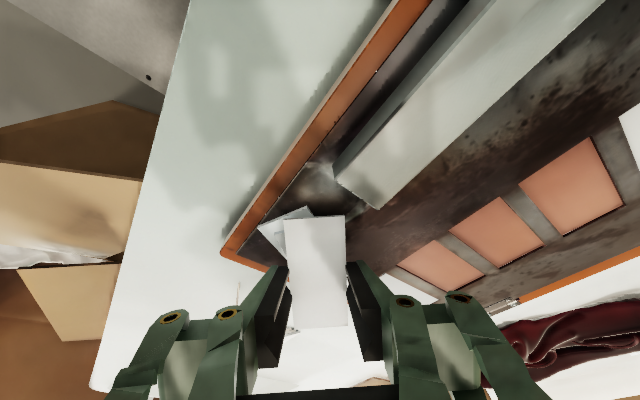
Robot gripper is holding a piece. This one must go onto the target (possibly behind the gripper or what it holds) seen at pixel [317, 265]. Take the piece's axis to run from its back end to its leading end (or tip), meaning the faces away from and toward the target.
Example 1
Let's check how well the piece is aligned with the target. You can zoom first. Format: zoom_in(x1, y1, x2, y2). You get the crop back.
zoom_in(250, 150, 450, 350)
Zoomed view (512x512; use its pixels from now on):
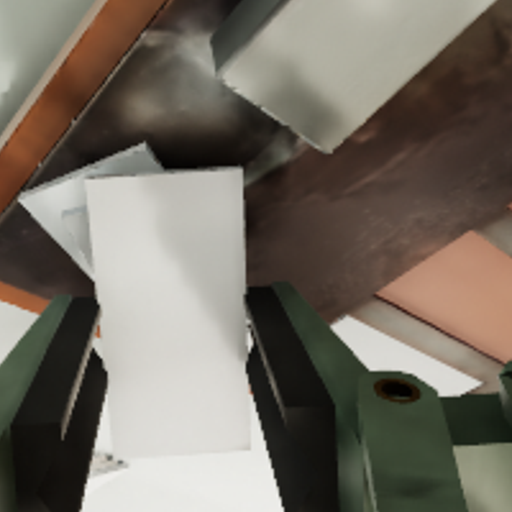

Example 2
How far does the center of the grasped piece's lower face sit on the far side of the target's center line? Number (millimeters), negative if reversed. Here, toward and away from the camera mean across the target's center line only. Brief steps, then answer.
Leading end at (173, 318), target at (171, 295)
Gap along the axis ≈ 15.9 mm
Pushed straight on, it lands at (172, 266)
Its miss has a component of 28.9 px towards the camera
Scale that way ≈ 2.33 px/mm
Offset = 28.9 / 2.33 = 12.4 mm
So: -12.4

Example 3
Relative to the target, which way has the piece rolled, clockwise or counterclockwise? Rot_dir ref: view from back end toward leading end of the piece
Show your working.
Across its leading end, its midline runs from (101, 323) to (245, 313)
Matched to the target, that would run from (104, 337) to (243, 300)
So it's rolled about 12° clockwise
So: clockwise

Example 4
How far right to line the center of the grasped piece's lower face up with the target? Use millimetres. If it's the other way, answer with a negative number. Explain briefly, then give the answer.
Leading end at (173, 318), target at (171, 295)
Gap along the axis ≈ 15.9 mm
Pushed straight on, it lands at (172, 266)
Its miss has a component of 1.3 px right
Scale that way ≈ 3.66 px/mm
Offset = 1.3 / 3.66 = 0.4 mm
So: -0.4

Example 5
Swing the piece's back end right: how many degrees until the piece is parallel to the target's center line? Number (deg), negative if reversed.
0

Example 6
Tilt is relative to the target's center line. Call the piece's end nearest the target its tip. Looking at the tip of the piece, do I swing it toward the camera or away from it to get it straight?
Toward

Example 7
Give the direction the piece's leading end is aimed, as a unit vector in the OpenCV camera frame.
[-0.03, -0.22, 0.97]

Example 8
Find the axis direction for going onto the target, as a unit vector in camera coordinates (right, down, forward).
[-0.04, -0.59, 0.81]
